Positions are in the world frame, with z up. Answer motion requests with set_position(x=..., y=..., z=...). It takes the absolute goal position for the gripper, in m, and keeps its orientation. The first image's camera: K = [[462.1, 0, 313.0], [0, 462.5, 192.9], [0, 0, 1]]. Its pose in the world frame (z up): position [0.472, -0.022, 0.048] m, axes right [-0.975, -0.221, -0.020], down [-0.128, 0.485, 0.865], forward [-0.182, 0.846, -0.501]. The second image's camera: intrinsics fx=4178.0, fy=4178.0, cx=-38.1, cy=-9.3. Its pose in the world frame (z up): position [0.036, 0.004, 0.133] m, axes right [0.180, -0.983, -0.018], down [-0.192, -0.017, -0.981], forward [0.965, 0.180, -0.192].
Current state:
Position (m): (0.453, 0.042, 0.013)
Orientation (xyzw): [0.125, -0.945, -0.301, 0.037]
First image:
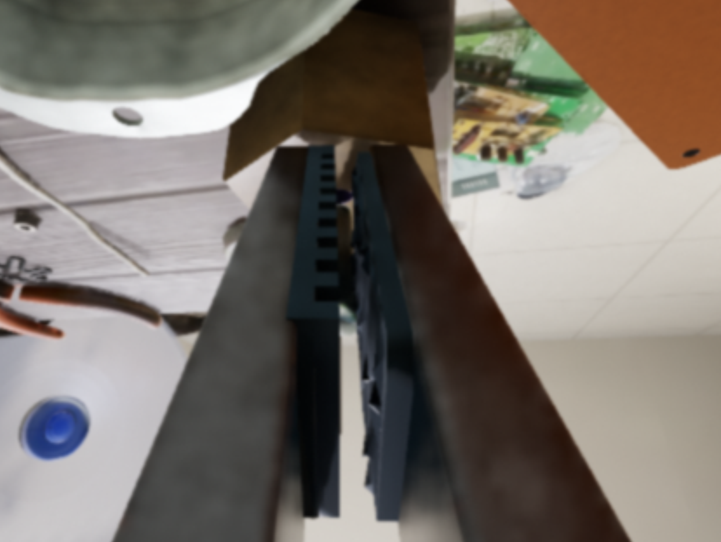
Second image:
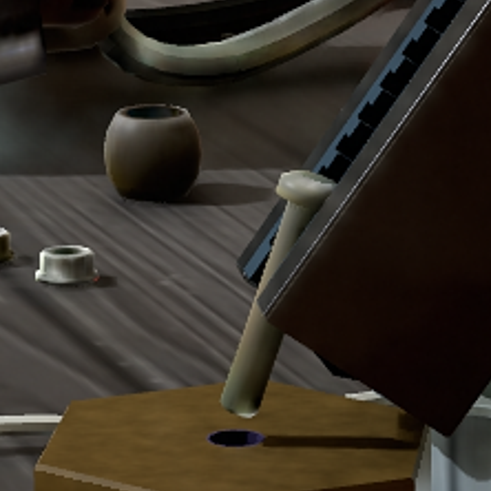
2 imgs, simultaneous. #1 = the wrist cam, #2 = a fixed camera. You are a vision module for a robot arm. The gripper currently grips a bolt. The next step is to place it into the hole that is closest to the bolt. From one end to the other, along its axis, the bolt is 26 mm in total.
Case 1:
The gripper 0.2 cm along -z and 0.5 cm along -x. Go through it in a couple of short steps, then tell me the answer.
Now at (0.453, 0.042, 0.013)
Move by (-0.005, 0.000, -0.002)
x: 0.453 - 0.005 = 0.448
y: 0.042 + 0.000 = 0.042
z: 0.013 - 0.002 = 0.011
So: set_position(x=0.448, y=0.042, z=0.011)

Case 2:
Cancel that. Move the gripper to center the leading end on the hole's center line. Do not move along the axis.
set_position(x=0.453, y=0.042, z=0.013)
